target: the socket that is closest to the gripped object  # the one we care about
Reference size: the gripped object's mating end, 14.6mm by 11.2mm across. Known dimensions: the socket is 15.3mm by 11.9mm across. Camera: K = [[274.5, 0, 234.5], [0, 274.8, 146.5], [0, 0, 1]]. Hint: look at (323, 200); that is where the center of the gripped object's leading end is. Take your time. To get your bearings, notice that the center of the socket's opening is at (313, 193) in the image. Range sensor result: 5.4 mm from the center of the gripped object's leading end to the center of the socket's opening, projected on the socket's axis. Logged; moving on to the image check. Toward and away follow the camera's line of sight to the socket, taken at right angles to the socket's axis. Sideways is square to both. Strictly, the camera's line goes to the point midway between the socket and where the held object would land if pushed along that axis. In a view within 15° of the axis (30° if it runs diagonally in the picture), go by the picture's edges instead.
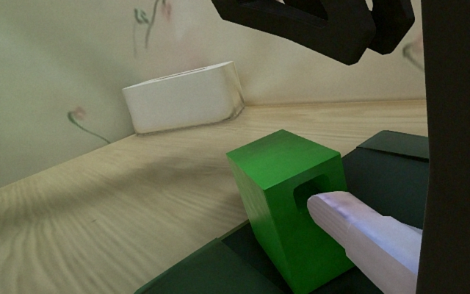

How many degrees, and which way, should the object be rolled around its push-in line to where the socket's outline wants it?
19° counterclockwise.
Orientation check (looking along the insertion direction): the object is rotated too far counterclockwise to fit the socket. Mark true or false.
False
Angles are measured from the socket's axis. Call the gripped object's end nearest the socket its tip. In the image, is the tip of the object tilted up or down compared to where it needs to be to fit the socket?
up
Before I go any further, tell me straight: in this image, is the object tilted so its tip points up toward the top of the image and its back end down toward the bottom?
Yes
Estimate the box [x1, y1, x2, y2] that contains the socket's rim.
[291, 171, 333, 215]
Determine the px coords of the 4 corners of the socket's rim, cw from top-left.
(291, 188), (327, 171), (333, 198), (298, 215)
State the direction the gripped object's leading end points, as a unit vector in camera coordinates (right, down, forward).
[-0.30, -0.28, 0.91]
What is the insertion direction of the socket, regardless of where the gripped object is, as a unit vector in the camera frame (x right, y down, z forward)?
[-0.32, -0.25, 0.91]
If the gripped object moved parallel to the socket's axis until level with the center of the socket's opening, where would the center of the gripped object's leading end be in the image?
(314, 194)
